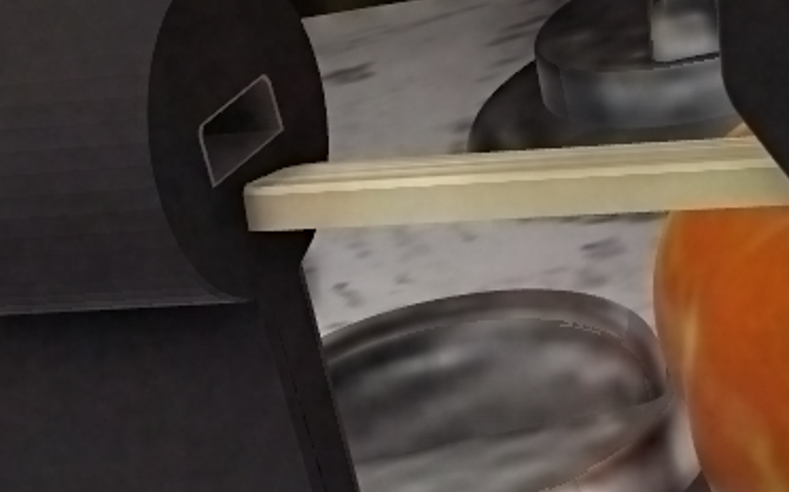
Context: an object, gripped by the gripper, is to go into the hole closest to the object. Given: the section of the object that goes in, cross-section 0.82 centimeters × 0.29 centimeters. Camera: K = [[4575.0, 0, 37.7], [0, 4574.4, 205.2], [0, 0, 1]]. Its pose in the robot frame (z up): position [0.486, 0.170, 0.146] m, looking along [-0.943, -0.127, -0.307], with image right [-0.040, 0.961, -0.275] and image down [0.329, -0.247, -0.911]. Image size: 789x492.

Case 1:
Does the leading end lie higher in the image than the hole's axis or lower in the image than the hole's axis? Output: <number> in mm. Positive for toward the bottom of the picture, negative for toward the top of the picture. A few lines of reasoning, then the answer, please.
Leading end at (268, 197), hole at (240, 129)
Gap along the axis ≈ 0.7 mm
Pushed straight in, it lands at (259, 197)
Its miss has a component of 70.1 px toward the bottom of the picture
Scale that way ≈ 15.0 px/mm
Offset = 70.1 / 15.0 = 4.7 mm
Answer: 4.7
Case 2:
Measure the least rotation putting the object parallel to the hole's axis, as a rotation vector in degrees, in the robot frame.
[0, 0, 1]
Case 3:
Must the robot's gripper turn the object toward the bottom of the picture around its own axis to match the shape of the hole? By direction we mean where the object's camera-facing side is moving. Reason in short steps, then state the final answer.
Across its leading end, its midline runs from (265, 176) to (272, 218)
Matched to the hole, that would run from (263, 177) to (274, 217)
So it's rolled about 10° toward the top of the picture
Answer: yes
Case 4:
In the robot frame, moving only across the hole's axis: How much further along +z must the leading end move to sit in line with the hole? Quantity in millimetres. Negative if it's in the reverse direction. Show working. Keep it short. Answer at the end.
Move toward the bottom of the picture ≈ -4.7 mm, along [0.32, -0.18, -0.93]
Move to the far side ≈ -1.8 mm, along [-0.81, 0.45, -0.37]
z: -4.7 × -0.93 + -1.8 × -0.37 = 5.0 mm
Answer: 5.0
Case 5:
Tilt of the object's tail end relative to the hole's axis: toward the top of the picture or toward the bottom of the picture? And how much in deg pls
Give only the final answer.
1° down
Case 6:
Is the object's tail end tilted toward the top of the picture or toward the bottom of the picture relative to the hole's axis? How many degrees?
1° down
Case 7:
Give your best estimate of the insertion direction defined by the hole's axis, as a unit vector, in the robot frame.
[-0.48, -0.88, 0.00]
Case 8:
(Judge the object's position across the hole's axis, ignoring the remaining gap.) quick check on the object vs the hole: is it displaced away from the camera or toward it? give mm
away from the camera, 1.8 mm
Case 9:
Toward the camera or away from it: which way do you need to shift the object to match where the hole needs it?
Toward
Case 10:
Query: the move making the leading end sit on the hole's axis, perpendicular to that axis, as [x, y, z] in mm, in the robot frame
[0.0, 0.0, 5.0]
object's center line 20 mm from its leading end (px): (531, 182)
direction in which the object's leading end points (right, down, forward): [-0.81, 0.05, 0.58]
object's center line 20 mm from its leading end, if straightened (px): (533, 179)
